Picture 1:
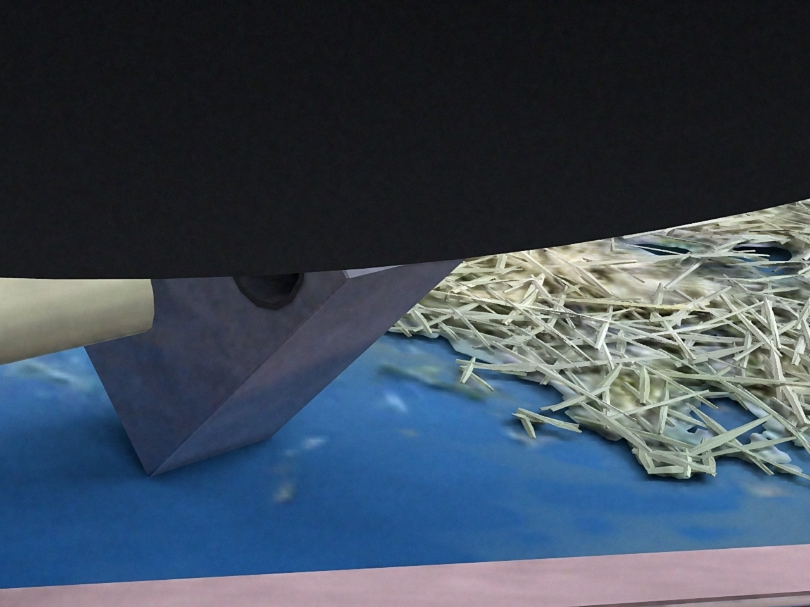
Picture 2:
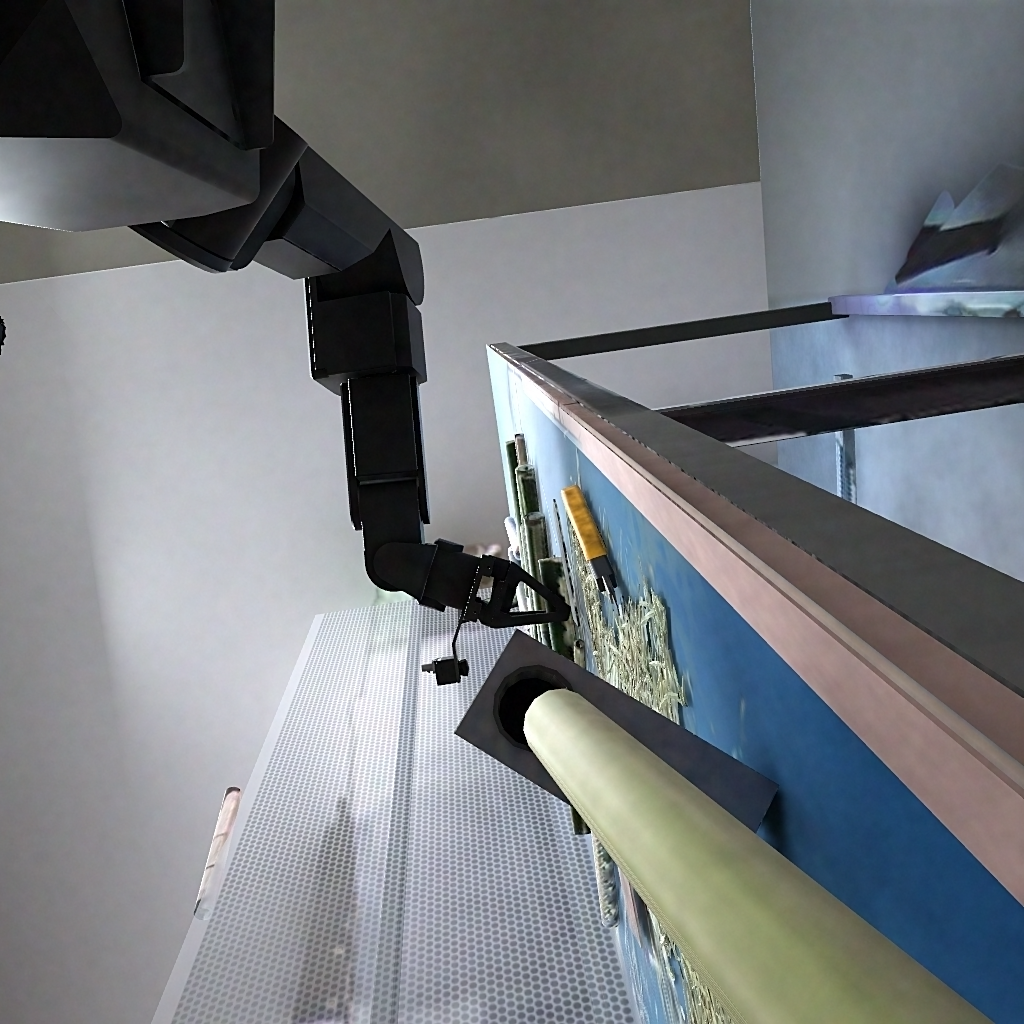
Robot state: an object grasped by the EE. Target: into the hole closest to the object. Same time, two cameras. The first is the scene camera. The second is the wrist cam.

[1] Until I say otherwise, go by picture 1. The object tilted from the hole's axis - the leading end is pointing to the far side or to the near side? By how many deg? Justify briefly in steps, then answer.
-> Leading end at (135,282)
10 mm back along its center line: (90,292)
If it were straight, that would be at (96,291)
The difference has a component of 7.8 px to the far side
At about 2.63 px/mm, that's 7.8 / 2.63 = 3.0 mm
Its tail end leans asin(3.0 / 10) = 17° that way, so its leading end points to the near side
Answer: near side, 17°
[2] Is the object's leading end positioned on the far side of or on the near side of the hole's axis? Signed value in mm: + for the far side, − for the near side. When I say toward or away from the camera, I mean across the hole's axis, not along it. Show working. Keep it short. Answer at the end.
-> Leading end at (135,282), hole at (263,248)
Gap along the axis ≈ 29.4 mm
Pushed straight in, it lands at (241,259)
Its miss has a component of 23.7 px to the far side
Scale that way ≈ 2.79 px/mm
Offset = 23.7 / 2.79 = 8.5 mm
Answer: 8.5
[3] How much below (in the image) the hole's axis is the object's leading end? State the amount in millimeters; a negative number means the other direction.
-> 1.5
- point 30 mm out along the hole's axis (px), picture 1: (154,271)
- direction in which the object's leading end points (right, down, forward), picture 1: [0.87, -0.21, 0.45]
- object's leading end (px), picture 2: (559,724)
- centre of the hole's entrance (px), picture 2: (535,707)
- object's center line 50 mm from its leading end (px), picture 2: (606,773)
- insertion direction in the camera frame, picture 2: [0.00, 0.26, 0.96]
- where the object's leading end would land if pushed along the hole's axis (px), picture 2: (553,726)
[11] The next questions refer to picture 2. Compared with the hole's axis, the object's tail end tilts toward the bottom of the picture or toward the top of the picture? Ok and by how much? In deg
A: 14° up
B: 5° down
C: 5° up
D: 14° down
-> D
